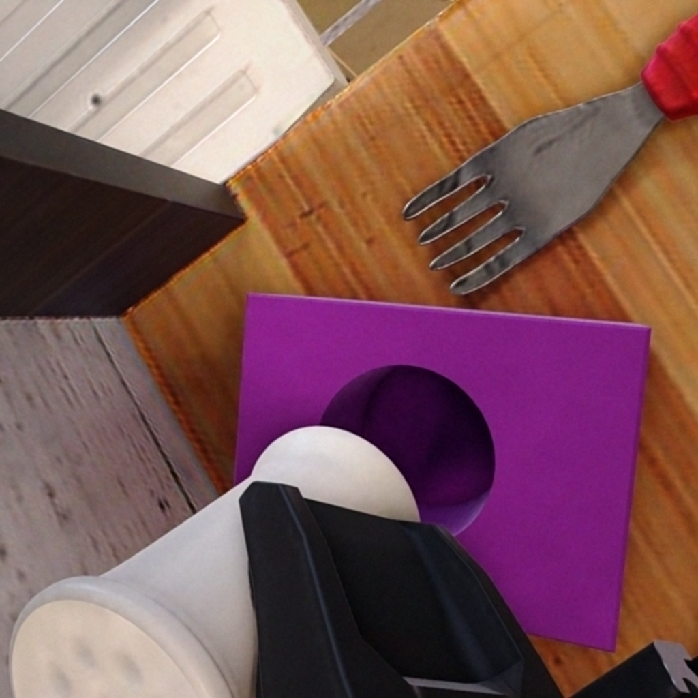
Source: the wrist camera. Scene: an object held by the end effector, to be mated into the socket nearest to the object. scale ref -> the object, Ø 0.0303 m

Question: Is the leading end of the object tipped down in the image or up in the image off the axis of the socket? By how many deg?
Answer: up, 11 degrees
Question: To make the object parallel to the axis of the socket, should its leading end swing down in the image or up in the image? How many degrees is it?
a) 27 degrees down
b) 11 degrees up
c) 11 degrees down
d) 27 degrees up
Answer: c
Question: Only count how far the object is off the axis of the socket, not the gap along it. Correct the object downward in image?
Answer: No
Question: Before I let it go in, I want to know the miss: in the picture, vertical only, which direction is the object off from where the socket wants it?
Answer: Down
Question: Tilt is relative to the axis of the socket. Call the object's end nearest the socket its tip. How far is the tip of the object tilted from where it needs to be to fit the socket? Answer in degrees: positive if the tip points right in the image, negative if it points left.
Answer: +8°
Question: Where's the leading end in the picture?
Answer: [335, 513]
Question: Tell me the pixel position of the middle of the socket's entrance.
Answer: [401, 457]
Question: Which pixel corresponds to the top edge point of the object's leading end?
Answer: [327, 424]
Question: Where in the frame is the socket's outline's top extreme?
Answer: [401, 364]
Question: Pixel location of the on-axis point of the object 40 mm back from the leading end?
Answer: [176, 660]
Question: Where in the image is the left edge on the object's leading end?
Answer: [256, 500]
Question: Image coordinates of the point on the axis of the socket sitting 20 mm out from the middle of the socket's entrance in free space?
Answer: [369, 481]
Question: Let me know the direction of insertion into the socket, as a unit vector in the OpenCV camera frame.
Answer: [0.32, -0.05, 0.95]
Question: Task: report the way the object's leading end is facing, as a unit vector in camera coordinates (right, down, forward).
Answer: [0.44, -0.23, 0.87]
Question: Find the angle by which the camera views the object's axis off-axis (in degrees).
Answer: 38 degrees
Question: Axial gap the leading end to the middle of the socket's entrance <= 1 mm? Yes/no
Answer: no
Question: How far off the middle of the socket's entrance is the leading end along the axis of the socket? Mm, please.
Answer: 15 mm
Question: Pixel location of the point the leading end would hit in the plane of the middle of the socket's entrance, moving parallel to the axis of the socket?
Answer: [364, 491]
